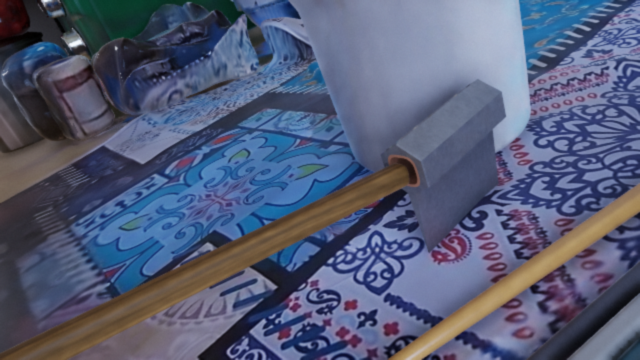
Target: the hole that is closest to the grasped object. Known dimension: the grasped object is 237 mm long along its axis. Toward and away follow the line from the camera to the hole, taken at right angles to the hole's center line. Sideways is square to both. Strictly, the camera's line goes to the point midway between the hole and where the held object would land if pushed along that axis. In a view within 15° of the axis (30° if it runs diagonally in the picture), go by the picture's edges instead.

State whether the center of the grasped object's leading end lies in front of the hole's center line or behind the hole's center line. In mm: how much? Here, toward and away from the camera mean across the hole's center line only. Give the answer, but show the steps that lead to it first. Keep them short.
Leading end at (402, 173), hole at (403, 170)
Gap along the axis ≈ 0.6 mm
Pushed straight in, it lands at (403, 172)
Its miss has a component of 0.9 px away from the viewer
Scale that way ≈ 1.95 px/mm
Offset = 0.9 / 1.95 = 0.5 mm
Answer: Behind, 0.5 mm
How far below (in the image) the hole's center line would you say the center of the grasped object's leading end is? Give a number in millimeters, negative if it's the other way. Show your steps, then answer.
Leading end at (402, 173), hole at (403, 170)
Gap along the axis ≈ 0.6 mm
Pushed straight in, it lands at (403, 172)
Its miss has a component of 1.0 px toward the bottom of the picture
Scale that way ≈ 3.25 px/mm
Offset = 1.0 / 3.25 = 0.3 mm
Answer: +0.3
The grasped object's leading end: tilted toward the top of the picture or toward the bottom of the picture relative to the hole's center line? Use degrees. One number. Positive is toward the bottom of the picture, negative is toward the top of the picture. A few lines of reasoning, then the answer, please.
Leading end at (402, 173)
50 mm back along its center line: (262, 243)
If it were straight, that would be at (283, 275)
The difference has a component of 38.3 px toward the top of the picture
At about 3.85 px/mm, that's 38.3 / 3.85 = 9.9 mm
Its rear end leans asin(9.9 / 50) = 11° that way, so its leading end points toward the bottom of the picture
Answer: +11
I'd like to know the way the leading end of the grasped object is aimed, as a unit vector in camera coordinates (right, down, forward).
[0.81, -0.37, 0.45]
